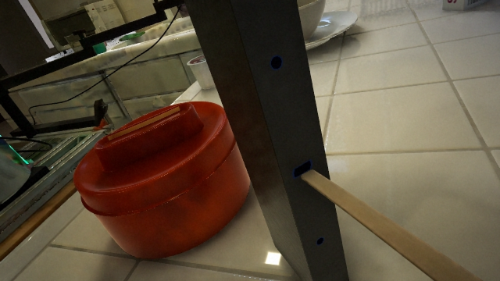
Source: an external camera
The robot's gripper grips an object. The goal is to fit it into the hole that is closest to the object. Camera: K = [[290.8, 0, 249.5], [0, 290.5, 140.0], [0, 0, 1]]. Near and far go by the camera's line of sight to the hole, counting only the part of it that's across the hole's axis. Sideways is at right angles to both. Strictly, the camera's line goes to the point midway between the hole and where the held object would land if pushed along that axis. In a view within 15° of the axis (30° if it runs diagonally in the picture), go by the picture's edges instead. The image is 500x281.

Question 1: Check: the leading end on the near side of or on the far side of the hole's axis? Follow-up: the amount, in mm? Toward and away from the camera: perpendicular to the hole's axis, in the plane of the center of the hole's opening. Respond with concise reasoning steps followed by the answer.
Leading end at (306, 173), hole at (302, 169)
Gap along the axis ≈ 3.1 mm
Pushed straight in, it lands at (301, 169)
Its miss has a component of 0.2 px to the near side
Scale that way ≈ 1.95 px/mm
Offset = 0.2 / 1.95 = 0.1 mm
So: near side, 0.1 mm
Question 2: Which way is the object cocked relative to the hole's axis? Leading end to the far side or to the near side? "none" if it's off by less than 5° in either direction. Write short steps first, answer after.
If it were straight, the object would be seen about 47° from end-on
It's seen about 34° from end-on
Its rear end leans 47 - 34 = 13° to the near side, so its leading end points to the far side
So: far side
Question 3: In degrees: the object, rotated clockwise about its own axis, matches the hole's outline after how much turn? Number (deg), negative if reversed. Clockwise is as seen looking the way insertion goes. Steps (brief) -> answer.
Across its leading end, its midline runs from (300, 177) to (313, 170)
Matched to the hole, that would run from (300, 176) to (313, 170)
So it's rolled about 2° counterclockwise
So: 2
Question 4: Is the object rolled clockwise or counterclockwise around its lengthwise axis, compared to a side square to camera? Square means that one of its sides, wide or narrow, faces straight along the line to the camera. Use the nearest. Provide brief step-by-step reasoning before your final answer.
Across its leading end, its midline runs from (300, 177) to (313, 170)
Square to the camera, that would run from (302, 179) to (311, 167)
So it's rolled about 27° clockwise
So: clockwise
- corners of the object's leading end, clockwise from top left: (299, 175), (312, 168), (313, 171), (300, 178)
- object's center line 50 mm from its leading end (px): (423, 263)
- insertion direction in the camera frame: [-0.44, -0.35, 0.82]
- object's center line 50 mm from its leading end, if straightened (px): (447, 278)
